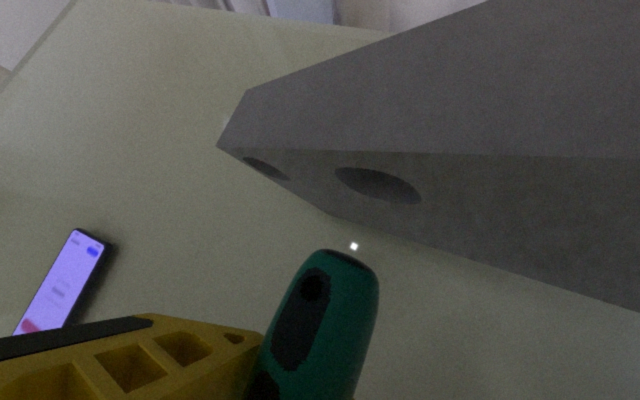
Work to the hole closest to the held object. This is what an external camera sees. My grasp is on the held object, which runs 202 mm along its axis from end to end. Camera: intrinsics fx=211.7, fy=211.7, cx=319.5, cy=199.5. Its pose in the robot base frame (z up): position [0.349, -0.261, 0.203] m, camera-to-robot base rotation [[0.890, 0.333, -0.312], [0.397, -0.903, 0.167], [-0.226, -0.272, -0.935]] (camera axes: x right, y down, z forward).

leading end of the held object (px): (349, 254)
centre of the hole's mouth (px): (375, 186)
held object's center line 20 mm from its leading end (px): (325, 315)
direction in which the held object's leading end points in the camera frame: [0.40, -0.90, 0.20]
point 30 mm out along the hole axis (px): (344, 265)
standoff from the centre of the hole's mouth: 26.2 mm
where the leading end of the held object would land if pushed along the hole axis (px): (377, 184)
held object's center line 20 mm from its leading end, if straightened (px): (325, 314)
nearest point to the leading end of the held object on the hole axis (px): (348, 254)
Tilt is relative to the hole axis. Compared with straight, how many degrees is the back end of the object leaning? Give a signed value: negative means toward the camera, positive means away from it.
-2°
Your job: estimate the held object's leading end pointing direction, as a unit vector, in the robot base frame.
[-0.01, 1.00, -0.03]
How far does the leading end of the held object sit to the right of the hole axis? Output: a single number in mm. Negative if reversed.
0.3
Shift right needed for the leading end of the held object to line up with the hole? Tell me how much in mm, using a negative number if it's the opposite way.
-0.3
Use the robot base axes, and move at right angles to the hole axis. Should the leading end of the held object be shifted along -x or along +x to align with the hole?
-x
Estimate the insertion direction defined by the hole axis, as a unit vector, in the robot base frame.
[0.00, 1.00, 0.00]
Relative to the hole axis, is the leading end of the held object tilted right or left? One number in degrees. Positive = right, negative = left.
0
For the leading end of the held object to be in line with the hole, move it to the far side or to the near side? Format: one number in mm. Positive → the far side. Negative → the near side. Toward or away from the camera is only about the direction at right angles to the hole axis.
3.0
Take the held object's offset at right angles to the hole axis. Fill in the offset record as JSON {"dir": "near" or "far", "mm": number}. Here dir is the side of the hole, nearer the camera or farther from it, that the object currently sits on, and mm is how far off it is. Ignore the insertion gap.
{"dir": "near", "mm": 3.0}
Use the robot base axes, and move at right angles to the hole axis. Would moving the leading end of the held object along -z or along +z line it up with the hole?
-z
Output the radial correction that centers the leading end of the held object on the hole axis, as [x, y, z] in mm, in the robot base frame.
[-0.6, 0.0, -3.0]
